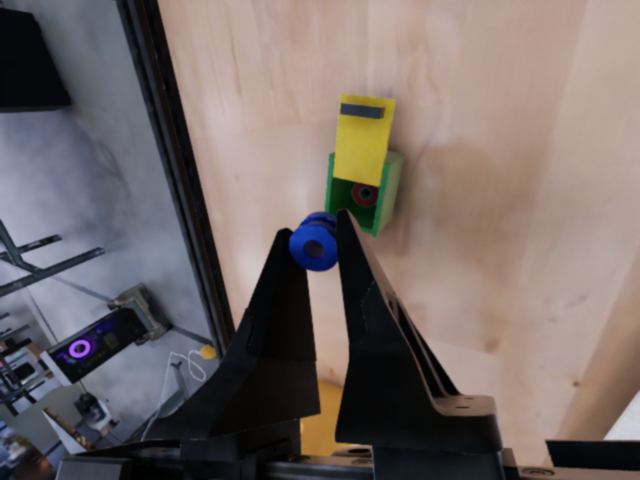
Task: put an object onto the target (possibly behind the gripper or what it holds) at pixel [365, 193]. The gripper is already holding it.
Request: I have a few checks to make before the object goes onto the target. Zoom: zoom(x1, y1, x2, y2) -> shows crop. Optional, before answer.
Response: zoom(270, 120, 410, 260)
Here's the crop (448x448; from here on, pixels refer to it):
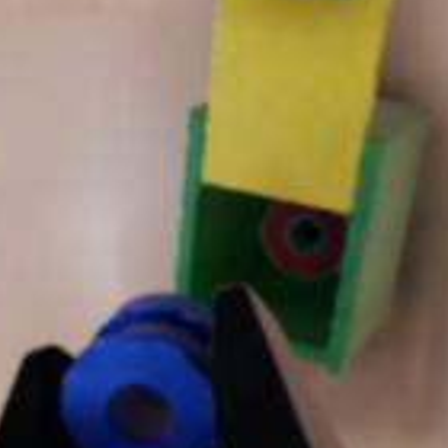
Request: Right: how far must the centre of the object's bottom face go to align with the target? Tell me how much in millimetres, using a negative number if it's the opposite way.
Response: -5.7
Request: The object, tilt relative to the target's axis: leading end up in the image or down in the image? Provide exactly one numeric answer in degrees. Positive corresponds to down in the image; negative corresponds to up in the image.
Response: -1
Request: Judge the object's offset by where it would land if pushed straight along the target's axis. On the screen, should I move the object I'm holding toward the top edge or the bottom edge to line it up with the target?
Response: bottom
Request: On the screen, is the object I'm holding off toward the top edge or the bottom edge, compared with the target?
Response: top
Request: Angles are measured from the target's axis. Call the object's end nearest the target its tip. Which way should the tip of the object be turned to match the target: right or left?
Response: Right
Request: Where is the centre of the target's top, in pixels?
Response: [305, 235]
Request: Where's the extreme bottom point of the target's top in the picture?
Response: [301, 282]
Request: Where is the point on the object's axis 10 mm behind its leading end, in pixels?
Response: [149, 399]
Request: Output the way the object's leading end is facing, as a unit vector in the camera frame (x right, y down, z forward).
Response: [0.27, -0.45, 0.85]
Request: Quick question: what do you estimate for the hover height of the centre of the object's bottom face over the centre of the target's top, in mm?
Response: 70.4
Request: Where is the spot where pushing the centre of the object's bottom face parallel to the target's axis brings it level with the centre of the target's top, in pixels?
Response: [335, 221]
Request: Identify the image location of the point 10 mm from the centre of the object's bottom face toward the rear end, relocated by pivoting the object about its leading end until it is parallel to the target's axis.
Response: [134, 395]
